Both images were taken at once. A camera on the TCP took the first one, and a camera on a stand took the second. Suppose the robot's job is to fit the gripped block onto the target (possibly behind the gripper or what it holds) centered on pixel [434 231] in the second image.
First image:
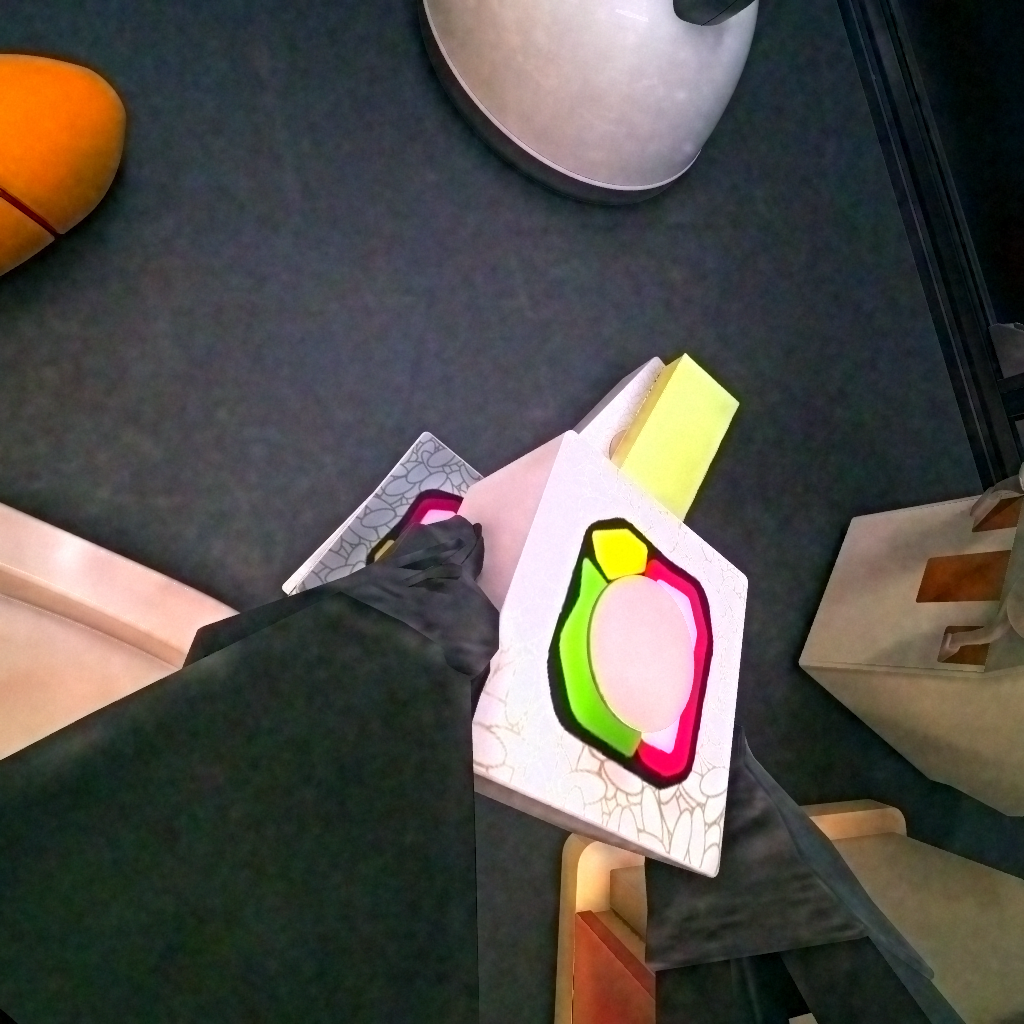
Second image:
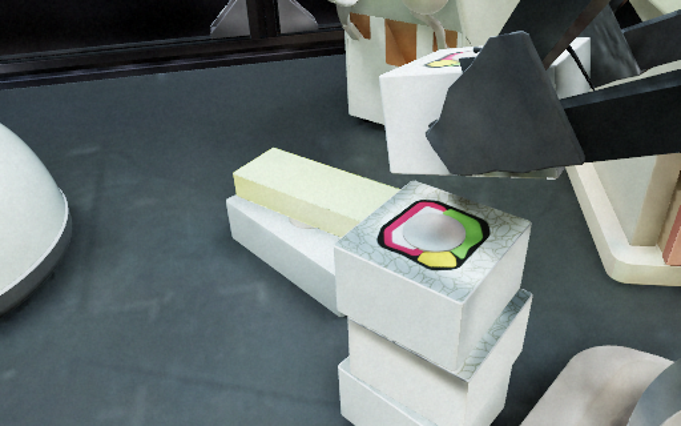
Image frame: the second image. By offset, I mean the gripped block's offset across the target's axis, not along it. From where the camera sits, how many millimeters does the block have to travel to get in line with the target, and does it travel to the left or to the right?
12.5 mm, to the left
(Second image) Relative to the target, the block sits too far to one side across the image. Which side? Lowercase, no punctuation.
right
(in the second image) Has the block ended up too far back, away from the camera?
Yes
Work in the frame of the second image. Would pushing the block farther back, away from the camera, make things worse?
Yes
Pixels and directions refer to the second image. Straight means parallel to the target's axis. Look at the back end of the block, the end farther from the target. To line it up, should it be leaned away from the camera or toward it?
Toward it
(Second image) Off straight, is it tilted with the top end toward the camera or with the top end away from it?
Top away
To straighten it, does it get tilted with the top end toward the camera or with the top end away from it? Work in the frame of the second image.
Top toward
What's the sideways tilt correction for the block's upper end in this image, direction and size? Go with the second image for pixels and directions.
Right, 9°
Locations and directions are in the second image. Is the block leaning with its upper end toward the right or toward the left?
Its upper end is leaning toward the left.
